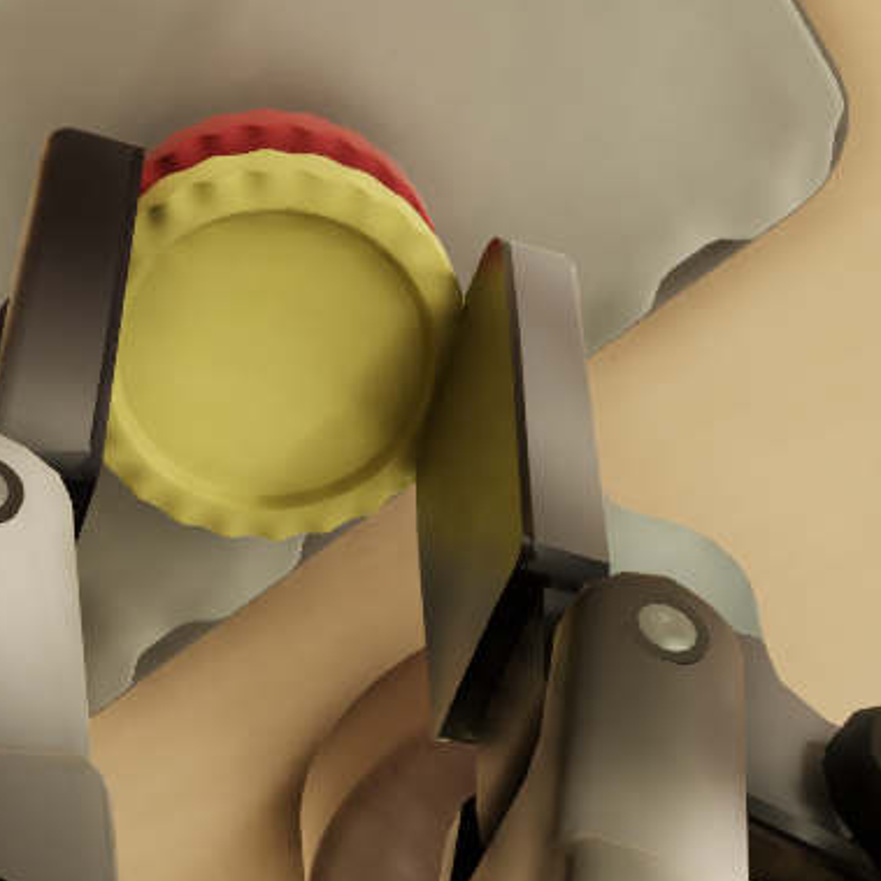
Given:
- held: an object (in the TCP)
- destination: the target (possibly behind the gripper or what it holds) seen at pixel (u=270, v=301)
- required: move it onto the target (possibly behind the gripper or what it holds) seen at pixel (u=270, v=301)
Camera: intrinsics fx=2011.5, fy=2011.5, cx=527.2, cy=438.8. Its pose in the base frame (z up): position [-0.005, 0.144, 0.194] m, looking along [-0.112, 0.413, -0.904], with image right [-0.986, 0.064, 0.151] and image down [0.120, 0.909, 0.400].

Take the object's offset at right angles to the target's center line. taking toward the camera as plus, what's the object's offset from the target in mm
+2.4 mm
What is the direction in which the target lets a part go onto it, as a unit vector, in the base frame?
[0.00, 0.00, -1.00]
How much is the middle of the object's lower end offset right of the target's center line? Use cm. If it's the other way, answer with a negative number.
-0.03
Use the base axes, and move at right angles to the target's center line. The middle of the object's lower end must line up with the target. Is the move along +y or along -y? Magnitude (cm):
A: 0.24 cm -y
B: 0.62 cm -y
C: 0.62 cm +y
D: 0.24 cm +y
D
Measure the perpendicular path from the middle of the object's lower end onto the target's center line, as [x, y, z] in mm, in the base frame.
[-0.3, 2.4, 0.0]
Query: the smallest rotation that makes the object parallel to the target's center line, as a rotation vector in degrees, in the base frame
[2, 1, 0]
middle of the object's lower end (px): (269, 336)
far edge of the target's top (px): (286, 464)
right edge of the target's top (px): (448, 284)
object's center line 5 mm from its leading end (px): (273, 359)
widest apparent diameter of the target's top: 361 px
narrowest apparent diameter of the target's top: 335 px
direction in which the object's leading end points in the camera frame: [-0.17, -0.42, 0.89]
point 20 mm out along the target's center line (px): (278, 385)
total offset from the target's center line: 0.24 cm
